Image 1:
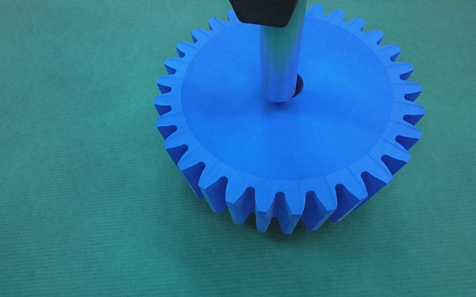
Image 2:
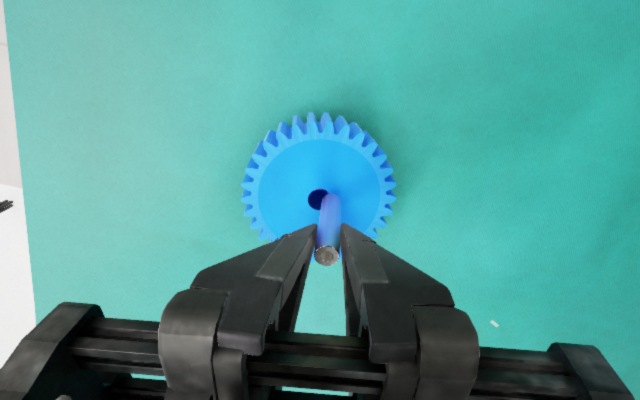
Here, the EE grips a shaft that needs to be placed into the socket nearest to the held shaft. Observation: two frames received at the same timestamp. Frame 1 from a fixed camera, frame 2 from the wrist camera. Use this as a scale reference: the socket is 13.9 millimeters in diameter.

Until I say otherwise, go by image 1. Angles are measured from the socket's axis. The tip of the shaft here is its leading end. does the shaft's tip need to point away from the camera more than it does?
yes

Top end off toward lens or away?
away

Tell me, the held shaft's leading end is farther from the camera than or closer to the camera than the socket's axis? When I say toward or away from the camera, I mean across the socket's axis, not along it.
closer
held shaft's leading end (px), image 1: (277, 90)
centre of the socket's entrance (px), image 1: (283, 83)
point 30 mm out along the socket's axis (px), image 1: (291, 10)
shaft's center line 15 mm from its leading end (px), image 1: (279, 53)
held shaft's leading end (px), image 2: (331, 202)
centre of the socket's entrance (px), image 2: (319, 199)
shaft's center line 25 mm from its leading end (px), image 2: (329, 223)
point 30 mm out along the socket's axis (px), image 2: (322, 222)
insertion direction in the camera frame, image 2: [-0.05, -0.42, 0.91]
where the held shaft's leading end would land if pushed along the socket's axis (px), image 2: (331, 199)
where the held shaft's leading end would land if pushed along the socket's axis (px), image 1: (276, 98)
